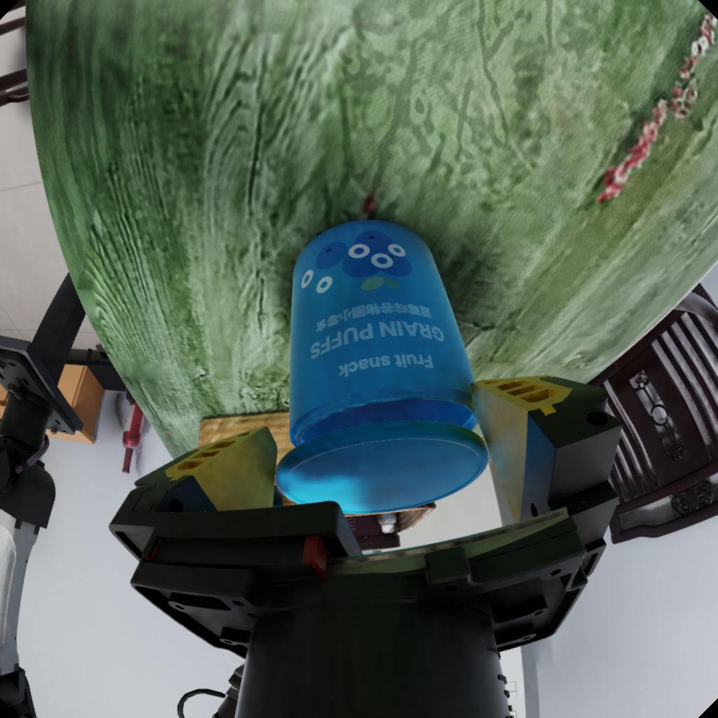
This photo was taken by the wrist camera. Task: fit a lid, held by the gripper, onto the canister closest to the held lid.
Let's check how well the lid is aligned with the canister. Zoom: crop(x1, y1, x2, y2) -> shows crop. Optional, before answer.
crop(280, 250, 640, 610)
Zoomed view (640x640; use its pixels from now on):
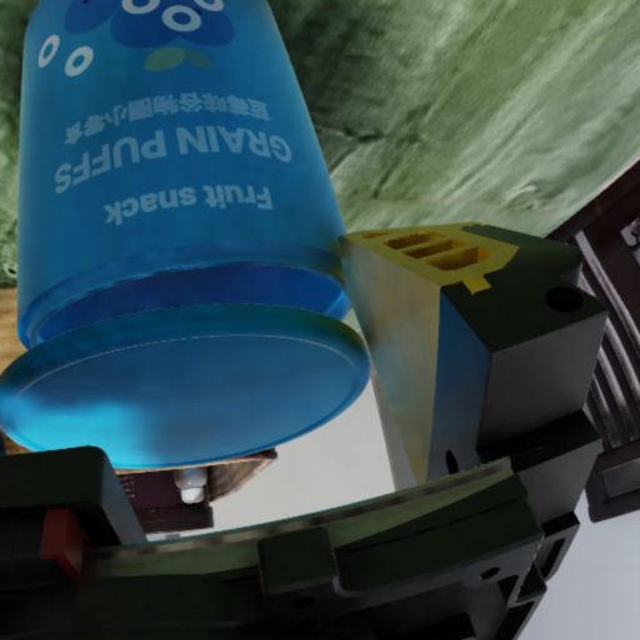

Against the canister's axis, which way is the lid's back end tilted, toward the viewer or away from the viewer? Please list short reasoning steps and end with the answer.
Leading end at (183, 399)
10 mm back along its center line: (187, 433)
If it were straight, that would be at (187, 435)
The difference has a component of 0.9 px toward the viewer
At about 0.67 px/mm, that's 0.9 / 0.67 = 1.3 mm
Its back end leans asin(1.3 / 10) = 7° that way, so its leading end points away from the viewer
=> Toward

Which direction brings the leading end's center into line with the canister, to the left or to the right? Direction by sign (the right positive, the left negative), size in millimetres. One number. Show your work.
Leading end at (183, 399), canister at (193, 336)
Gap along the axis ≈ 16.8 mm
Pushed straight on, it lands at (176, 341)
Its miss has a component of 18.0 px to the left
Scale that way ≈ 3.61 px/mm
Offset = 18.0 / 3.61 = 5.0 mm
=> 5.0

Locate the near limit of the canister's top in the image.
(186, 265)

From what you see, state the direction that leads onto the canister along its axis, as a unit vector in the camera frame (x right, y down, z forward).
[-0.10, -0.83, 0.55]

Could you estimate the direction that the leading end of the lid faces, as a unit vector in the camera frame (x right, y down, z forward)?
[-0.07, -0.75, 0.66]
